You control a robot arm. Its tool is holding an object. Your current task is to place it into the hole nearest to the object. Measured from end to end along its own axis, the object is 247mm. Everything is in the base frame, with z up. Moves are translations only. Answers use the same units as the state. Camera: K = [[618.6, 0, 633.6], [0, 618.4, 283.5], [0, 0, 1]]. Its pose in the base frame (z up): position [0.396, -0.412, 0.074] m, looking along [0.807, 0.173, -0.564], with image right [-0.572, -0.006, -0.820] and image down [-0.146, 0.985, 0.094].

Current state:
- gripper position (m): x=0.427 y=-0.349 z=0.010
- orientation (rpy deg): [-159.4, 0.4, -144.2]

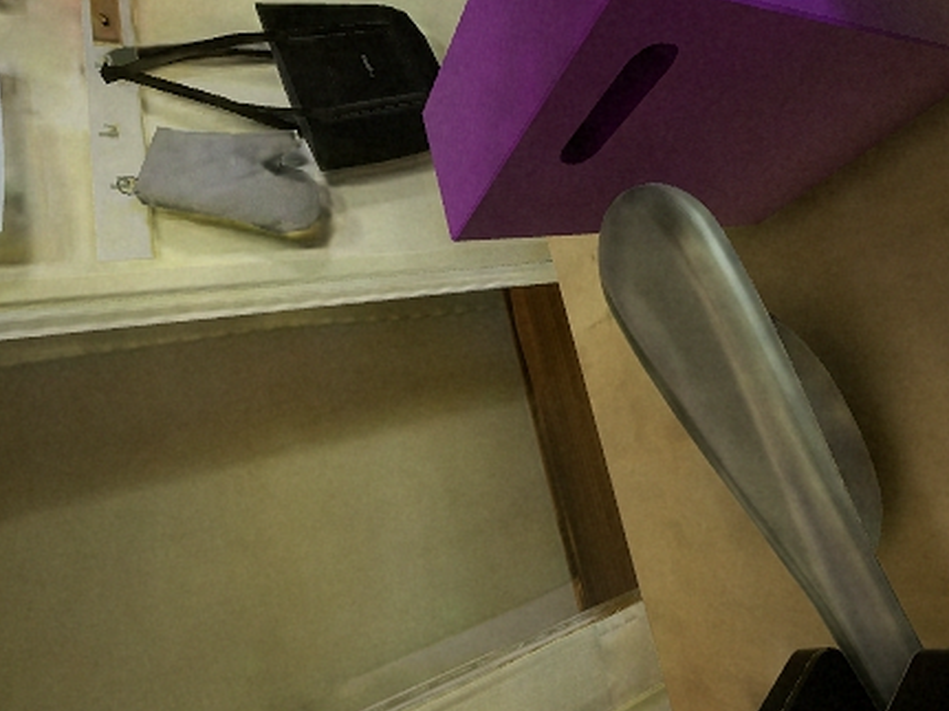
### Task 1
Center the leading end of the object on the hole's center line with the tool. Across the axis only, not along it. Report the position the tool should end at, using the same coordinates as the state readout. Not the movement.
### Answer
x=0.419 y=-0.354 z=0.013

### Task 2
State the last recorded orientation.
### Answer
[-159.4, 0.4, -144.2]
